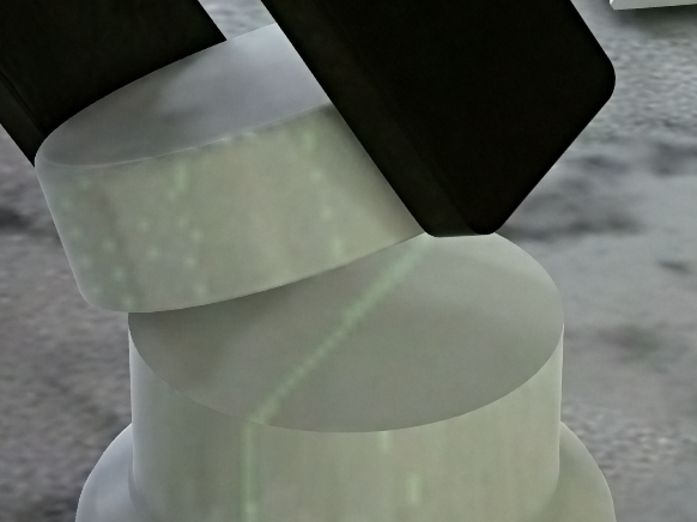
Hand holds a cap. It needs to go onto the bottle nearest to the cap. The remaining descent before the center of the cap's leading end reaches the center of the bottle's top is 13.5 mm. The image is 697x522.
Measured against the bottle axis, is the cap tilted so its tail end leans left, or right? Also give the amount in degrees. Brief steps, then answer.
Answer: Leading end at (327, 206)
10 mm back along its center line: (291, 104)
If it were straight, that would be at (327, 110)
The difference has a component of 36.6 px left
At about 11.2 px/mm, that's 36.6 / 11.2 = 3.3 mm
Its tail end leans asin(3.3 / 10) = 19° that way, so its leading end points right
Answer: Left, 19°
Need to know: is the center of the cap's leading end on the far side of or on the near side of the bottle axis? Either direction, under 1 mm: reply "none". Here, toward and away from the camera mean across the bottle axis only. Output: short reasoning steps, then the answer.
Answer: Leading end at (327, 206), bottle at (347, 309)
Gap along the axis ≈ 13.5 mm
Pushed straight on, it lands at (328, 331)
Its miss has a component of 21.6 px to the near side
Scale that way ≈ 5.79 px/mm
Offset = 21.6 / 5.79 = 3.7 mm
Answer: Near side
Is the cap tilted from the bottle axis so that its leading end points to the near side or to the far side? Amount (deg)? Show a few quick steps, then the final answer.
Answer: If it were straight, the cap would be seen about 59° from end-on
It's seen about 77° from end-on
Its tail end leans 77 - 59 = 18° to the far side, so its leading end points to the near side
Answer: Near side, 18°
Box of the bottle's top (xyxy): [128, 199, 563, 431]
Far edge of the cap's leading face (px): (350, 140)
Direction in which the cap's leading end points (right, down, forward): [0.31, 0.92, 0.23]
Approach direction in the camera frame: [-0.05, 0.87, 0.48]
